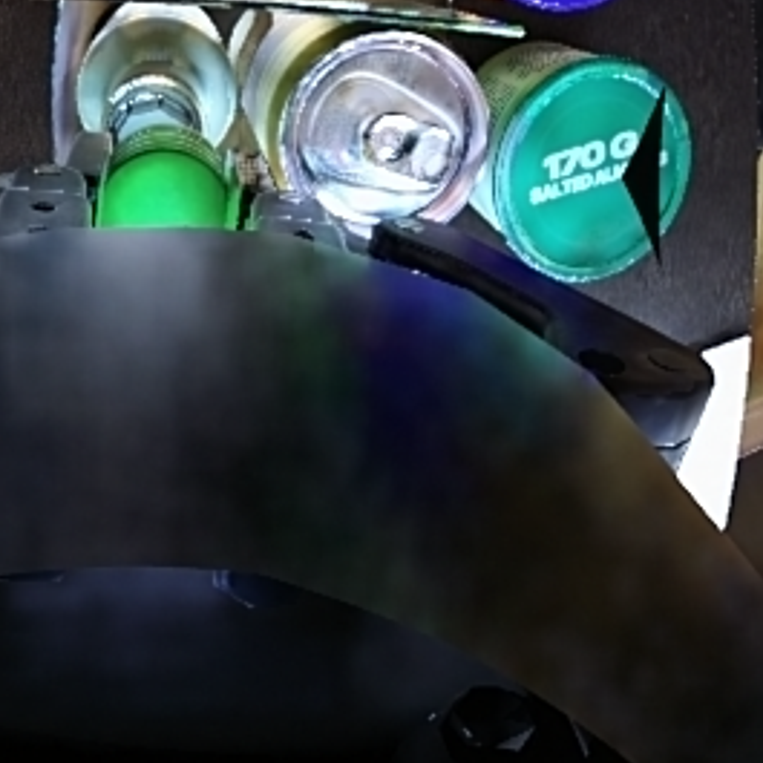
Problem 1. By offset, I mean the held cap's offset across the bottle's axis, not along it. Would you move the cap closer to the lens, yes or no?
Yes

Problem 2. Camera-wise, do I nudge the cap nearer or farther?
nearer

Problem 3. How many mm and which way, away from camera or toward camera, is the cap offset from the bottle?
5.0 mm away from the camera.

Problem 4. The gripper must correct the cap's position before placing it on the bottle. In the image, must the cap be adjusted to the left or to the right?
To the left

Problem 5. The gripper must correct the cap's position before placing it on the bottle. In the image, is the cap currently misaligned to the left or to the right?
To the right
